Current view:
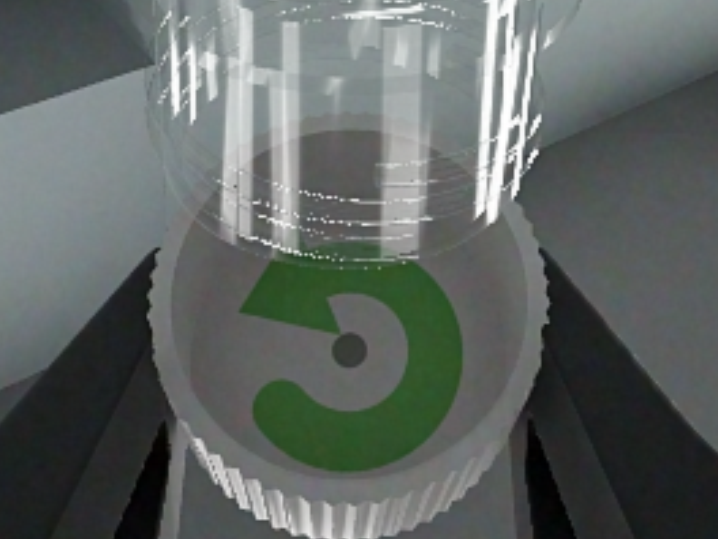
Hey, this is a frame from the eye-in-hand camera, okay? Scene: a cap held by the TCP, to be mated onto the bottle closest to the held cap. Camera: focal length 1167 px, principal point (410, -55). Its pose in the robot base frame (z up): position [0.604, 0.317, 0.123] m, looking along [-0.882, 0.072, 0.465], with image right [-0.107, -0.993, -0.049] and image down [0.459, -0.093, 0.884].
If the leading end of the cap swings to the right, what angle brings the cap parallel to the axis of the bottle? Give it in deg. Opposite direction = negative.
0
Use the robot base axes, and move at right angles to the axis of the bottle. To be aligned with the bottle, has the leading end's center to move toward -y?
no
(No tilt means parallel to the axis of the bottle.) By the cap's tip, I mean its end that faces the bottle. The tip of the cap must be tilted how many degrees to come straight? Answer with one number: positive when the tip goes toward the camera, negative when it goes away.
-25°
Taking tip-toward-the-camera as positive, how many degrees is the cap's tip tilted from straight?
25 degrees
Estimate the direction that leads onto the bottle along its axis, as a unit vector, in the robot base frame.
[0.00, 0.00, -1.00]
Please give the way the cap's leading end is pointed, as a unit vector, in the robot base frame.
[0.43, -0.05, -0.90]
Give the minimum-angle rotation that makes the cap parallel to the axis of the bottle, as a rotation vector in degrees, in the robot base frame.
[3, 25, 0]
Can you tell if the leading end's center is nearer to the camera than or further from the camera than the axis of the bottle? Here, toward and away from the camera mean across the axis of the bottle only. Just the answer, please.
nearer
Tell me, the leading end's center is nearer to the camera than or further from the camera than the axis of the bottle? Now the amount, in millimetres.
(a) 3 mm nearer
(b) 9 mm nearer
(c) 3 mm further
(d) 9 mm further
a
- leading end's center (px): (350, 288)
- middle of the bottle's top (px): (345, 147)
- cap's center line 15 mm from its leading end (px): (349, 349)
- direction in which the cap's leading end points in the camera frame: [0.05, -0.60, -0.80]
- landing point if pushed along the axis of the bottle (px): (354, 174)
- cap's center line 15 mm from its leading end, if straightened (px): (346, 420)
